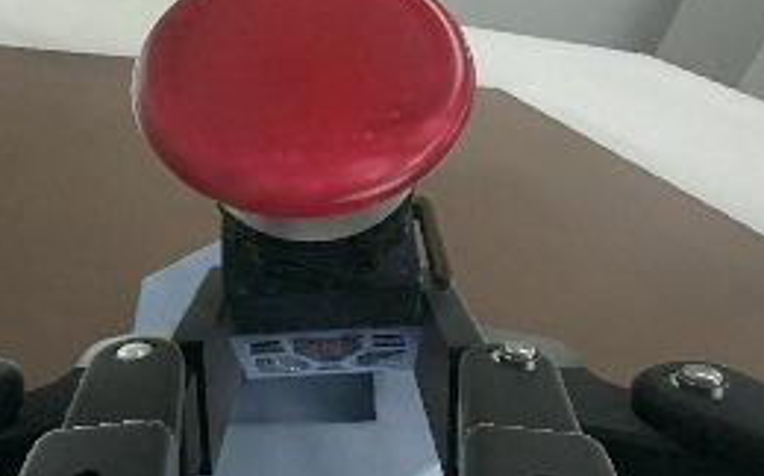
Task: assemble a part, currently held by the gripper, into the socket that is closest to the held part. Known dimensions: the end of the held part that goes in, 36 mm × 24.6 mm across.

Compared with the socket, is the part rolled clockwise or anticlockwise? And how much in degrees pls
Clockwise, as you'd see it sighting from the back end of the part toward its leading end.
2° anticlockwise
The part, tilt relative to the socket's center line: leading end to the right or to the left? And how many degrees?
1° right
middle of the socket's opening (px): (282, 355)
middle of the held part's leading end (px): (327, 325)
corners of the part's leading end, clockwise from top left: (248, 284), (401, 273), (415, 370), (246, 380)
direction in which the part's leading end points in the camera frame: [0.09, 0.56, 0.82]
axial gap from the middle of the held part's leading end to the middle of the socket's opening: 8.2 mm
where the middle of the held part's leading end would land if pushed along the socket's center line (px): (328, 339)
